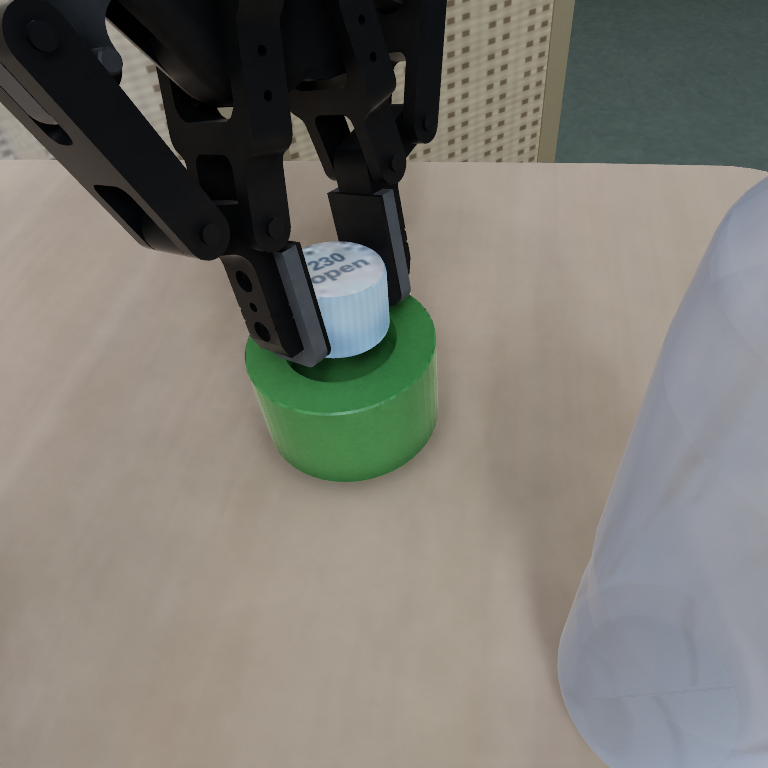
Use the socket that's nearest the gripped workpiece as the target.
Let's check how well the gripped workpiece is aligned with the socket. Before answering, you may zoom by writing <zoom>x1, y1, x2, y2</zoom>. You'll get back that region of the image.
<zoom>250, 230, 470, 450</zoom>
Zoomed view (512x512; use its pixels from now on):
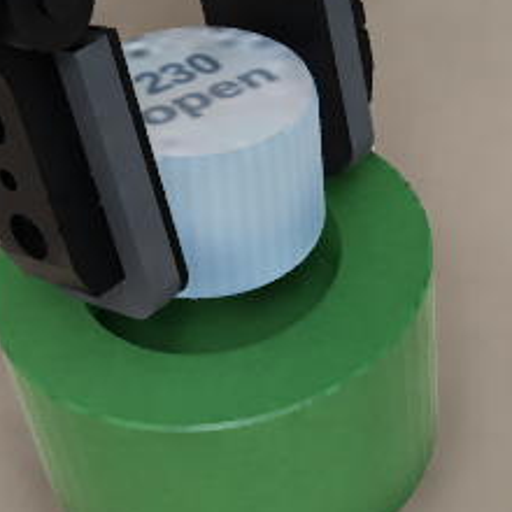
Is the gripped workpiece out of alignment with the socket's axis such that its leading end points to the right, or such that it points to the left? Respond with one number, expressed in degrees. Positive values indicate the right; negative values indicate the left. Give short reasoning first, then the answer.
Leading end at [204, 222]
20 mm back along its center line: [193, 101]
If it were straight, that would be at [183, 111]
The difference has a component of 12.3 px to the right
At about 7.63 px/mm, that's 12.3 / 7.63 = 1.6 mm
Its back end leans asin(1.6 / 20) = 5° that way, so its leading end points to the left
Answer: -5
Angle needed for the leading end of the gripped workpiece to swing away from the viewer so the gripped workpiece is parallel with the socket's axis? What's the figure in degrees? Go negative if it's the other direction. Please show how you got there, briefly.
If it were straight, the gripped workpiece would be seen about 48° from end-on
It's seen about 53° from end-on
Its back end leans 53 - 48 = 5° away from the viewer, so its leading end points toward the viewer
Answer: +5
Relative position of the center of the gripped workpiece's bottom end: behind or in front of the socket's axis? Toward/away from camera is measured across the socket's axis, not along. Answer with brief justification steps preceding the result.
Leading end at [204, 222], socket at [208, 254]
Gap along the axis ≈ 5.3 mm
Pushed straight in, it lands at [209, 250]
Its miss has a component of 4.4 px away from the viewer
Scale that way ≈ 4.8 px/mm
Offset = 4.4 / 4.8 = 0.9 mm
Answer: behind
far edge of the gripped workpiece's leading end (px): [190, 154]
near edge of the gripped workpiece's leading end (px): [220, 299]
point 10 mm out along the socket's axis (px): [198, 202]
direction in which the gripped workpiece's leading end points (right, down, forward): [0.02, 0.73, 0.68]
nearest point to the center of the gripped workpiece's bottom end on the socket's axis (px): [203, 227]
